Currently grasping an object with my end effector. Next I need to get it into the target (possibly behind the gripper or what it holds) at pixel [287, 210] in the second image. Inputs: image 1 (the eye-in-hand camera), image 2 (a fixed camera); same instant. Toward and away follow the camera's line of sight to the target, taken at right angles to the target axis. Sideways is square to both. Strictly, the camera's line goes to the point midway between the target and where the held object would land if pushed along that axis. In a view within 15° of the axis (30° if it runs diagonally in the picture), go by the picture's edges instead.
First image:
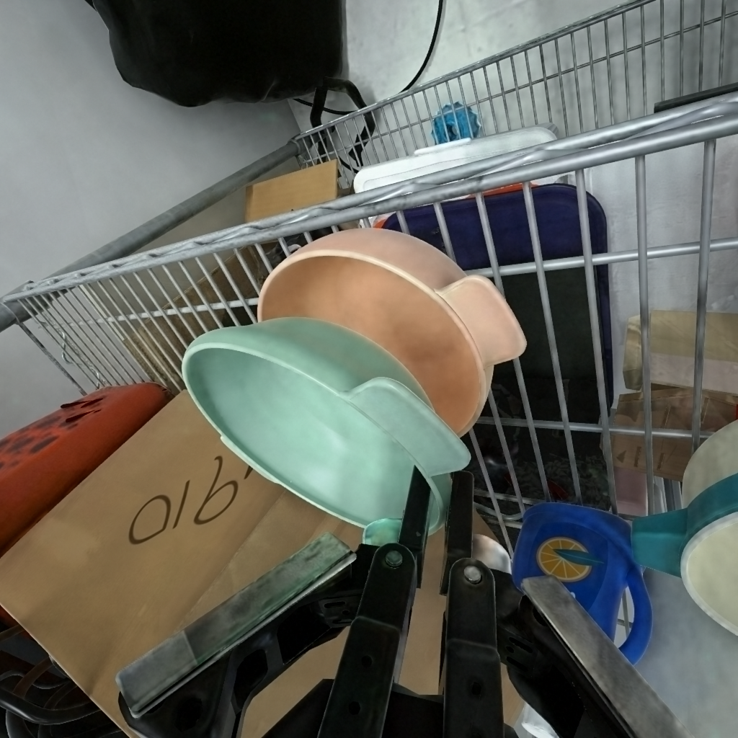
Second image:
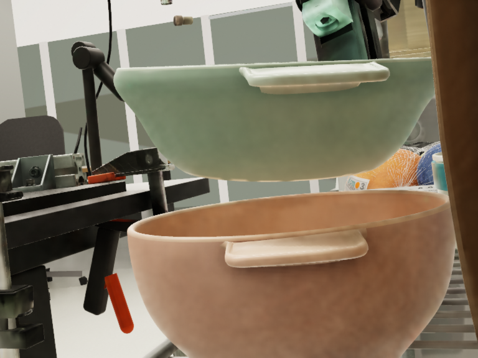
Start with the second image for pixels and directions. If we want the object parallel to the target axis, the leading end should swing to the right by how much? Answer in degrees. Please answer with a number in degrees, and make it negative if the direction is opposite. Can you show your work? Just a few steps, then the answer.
Leading end at (279, 163)
30 mm back along its center line: (277, 84)
If it were straight, that would be at (271, 85)
The difference has a component of 6.1 px to the right
At about 2.66 px/mm, that's 6.1 / 2.66 = 2.3 mm
Its tail end leans asin(2.3 / 30) = 4° that way, so its leading end points to the left
So: +4
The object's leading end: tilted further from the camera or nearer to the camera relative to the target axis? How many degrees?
Further, 6°
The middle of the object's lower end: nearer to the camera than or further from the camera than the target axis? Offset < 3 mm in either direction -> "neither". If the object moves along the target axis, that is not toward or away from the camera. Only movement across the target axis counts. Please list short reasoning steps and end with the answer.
The second image: leading end at (279, 163), target at (287, 210)
The first image: leading end at (350, 385), target at (361, 366)
Let g be the gap along the axis, d the offset away from the second image's camera, and s the offset to the right in the second image
s ≈ -1.3 mm
In the second image it looks 17.9 mm out along the axis: 0.99 g + 0.11 d = 17.9
In the first image it looks 9.8 mm out along the axis: 0.77 g - 0.57 d + 0.29 s = 9.8
Solving: g = 17.4 mm, d = 5.7 mm
So: Further
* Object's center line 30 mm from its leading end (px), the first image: (314, 438)
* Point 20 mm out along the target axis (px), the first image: (341, 393)
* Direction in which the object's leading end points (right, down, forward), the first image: [0.47, -0.70, 0.53]
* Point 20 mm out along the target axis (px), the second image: (282, 157)
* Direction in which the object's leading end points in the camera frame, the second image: [0.03, 0.98, 0.18]
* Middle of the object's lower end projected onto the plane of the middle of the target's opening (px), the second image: (284, 208)
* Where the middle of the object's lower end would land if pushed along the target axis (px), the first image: (368, 361)
